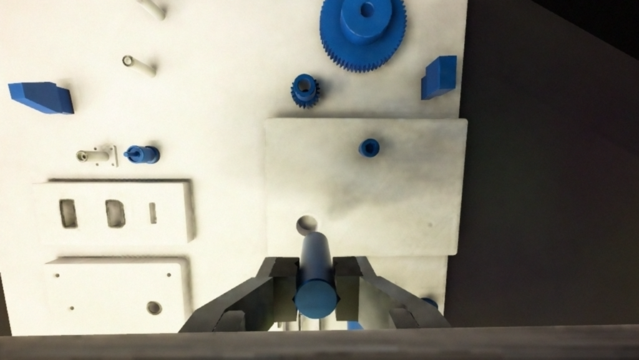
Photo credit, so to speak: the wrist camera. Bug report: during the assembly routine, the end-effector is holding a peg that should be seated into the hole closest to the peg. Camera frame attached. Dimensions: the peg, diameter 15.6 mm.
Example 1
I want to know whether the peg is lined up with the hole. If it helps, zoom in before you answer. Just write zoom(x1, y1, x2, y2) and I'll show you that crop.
zoom(260, 190, 390, 320)
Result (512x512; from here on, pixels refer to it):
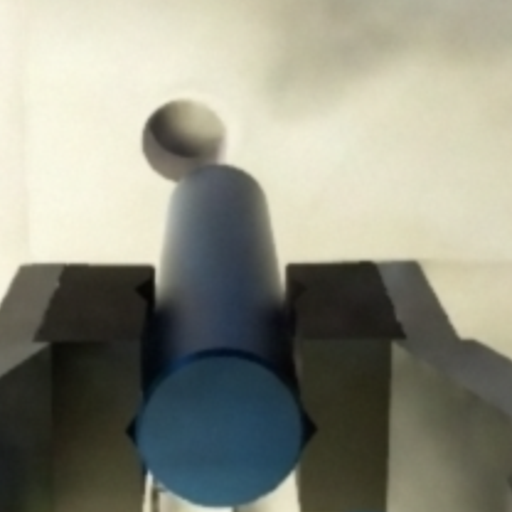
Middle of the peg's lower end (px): [217, 212]
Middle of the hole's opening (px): [185, 141]
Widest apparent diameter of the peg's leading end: 102 px
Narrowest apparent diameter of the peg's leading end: 97 px
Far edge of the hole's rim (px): [181, 182]
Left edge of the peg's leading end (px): [167, 208]
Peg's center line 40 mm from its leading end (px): [220, 371]
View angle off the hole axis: 20°
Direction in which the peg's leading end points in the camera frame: [-0.03, -0.09, 1.00]
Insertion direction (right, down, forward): [-0.01, -0.11, 0.99]
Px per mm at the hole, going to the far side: 4.9
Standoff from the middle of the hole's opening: 32.9 mm
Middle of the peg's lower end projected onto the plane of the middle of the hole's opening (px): [219, 139]
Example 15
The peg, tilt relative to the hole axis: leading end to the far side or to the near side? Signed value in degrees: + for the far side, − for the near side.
+1
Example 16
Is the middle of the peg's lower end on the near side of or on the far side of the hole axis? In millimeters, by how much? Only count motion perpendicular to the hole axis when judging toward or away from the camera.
Near side, 0.9 mm
